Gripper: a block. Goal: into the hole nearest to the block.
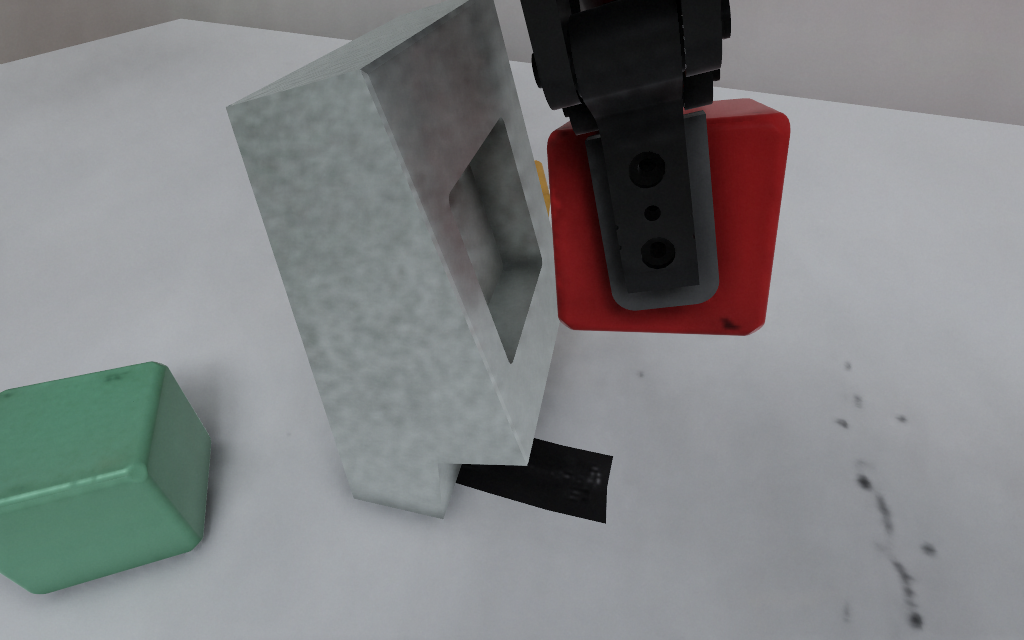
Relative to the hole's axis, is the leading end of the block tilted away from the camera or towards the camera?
Towards

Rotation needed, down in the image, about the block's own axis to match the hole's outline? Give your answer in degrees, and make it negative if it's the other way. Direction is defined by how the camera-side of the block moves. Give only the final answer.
13.7

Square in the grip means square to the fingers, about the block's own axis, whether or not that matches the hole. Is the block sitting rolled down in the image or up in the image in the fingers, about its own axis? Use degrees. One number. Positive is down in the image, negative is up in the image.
-0.4

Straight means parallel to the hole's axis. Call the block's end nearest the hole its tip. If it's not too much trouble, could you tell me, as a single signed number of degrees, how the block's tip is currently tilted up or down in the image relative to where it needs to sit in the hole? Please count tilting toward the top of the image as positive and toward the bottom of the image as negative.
+6.2°

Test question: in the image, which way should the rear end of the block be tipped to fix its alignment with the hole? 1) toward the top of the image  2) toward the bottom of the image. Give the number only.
1

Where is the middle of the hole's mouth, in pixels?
(506, 237)

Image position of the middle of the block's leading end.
(567, 214)

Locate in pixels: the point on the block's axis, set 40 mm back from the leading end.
(726, 209)

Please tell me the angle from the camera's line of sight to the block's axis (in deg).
80.2 deg

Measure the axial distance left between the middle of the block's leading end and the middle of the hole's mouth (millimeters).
18.5 mm

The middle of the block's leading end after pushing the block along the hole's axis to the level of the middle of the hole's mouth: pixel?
(504, 223)
